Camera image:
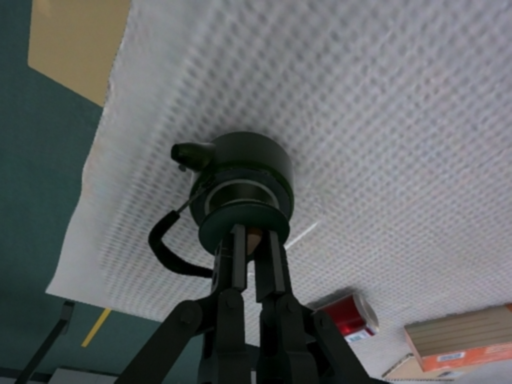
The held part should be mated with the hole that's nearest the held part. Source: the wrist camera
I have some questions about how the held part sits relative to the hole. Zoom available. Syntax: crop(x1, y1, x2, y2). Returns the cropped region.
crop(150, 120, 300, 270)
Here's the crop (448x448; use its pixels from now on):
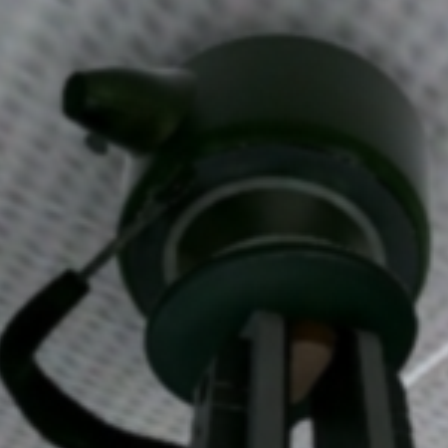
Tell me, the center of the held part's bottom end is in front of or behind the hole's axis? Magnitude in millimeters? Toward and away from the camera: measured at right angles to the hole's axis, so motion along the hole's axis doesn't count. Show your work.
Leading end at (281, 305), hole at (274, 273)
Gap along the axis ≈ 17.0 mm
Pushed straight in, it lands at (282, 261)
Its miss has a component of 12.5 px toward the viewer
Scale that way ≈ 2.94 px/mm
Offset = 12.5 / 2.94 = 4.3 mm
So: in front, 4.3 mm
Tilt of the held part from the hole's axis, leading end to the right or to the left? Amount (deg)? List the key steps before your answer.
Leading end at (281, 305)
10 mm back along its center line: (283, 338)
If it were straight, that would be at (279, 335)
The difference has a component of 3.8 px to the right
At about 4.38 px/mm, that's 3.8 / 4.38 = 0.9 mm
Its back end leans asin(0.9 / 10) = 5° that way, so its leading end points to the left
So: left, 5 degrees
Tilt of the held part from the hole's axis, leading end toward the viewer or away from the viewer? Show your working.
If it were straight, the held part would be seen about 42° from end-on
It's seen about 48° from end-on
Its back end leans 48 - 42 = 6° away from the viewer, so its leading end points toward the viewer
So: toward
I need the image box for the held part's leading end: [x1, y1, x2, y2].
[181, 232, 377, 365]
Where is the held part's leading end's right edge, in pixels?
(376, 303)
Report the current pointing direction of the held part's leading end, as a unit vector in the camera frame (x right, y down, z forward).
[-0.10, -0.64, 0.76]
